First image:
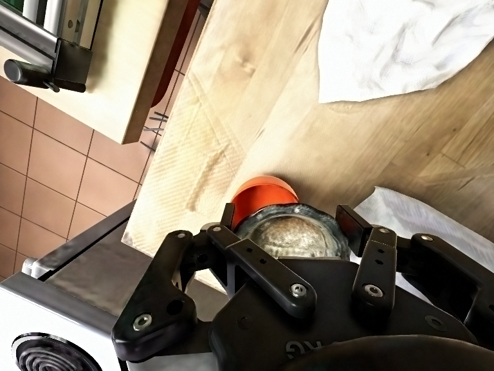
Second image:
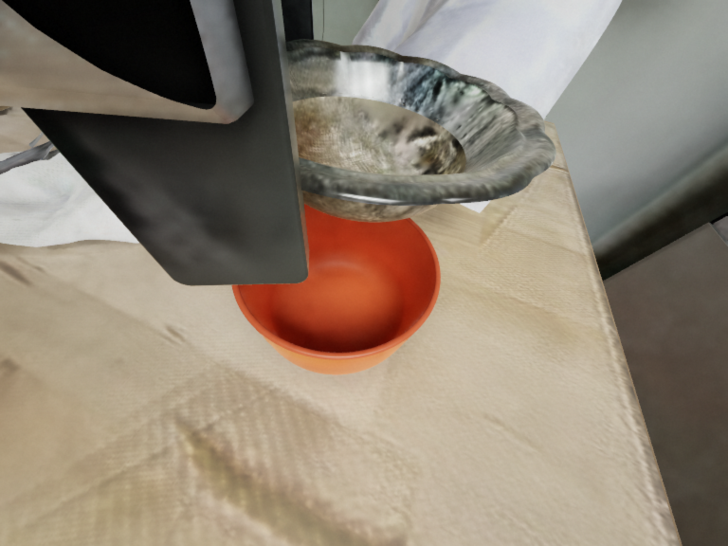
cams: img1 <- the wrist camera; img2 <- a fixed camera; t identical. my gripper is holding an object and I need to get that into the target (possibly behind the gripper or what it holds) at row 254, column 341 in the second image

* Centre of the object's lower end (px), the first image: [284, 238]
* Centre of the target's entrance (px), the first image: [264, 220]
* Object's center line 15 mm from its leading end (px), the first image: [285, 248]
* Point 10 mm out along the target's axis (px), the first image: [264, 225]
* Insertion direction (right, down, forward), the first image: [0.10, -0.32, 0.94]
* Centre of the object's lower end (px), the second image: [361, 186]
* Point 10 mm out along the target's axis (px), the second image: [342, 234]
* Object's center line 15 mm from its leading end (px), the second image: [366, 142]
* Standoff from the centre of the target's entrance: 16.5 mm
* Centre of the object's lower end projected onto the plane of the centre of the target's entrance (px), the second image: [357, 221]
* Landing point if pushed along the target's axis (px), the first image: [282, 228]
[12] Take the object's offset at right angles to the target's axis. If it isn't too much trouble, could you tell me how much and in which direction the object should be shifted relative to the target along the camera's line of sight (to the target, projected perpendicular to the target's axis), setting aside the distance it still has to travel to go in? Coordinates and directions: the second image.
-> 18.5 mm toward the camera
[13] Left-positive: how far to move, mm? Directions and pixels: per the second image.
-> 4.9 mm
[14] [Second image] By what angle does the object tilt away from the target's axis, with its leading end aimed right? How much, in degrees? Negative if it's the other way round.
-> 0
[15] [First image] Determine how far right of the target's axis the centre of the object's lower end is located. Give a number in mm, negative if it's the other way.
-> 16.8
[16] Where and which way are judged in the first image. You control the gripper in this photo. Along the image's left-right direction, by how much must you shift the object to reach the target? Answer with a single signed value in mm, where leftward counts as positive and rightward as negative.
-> +16.8 mm
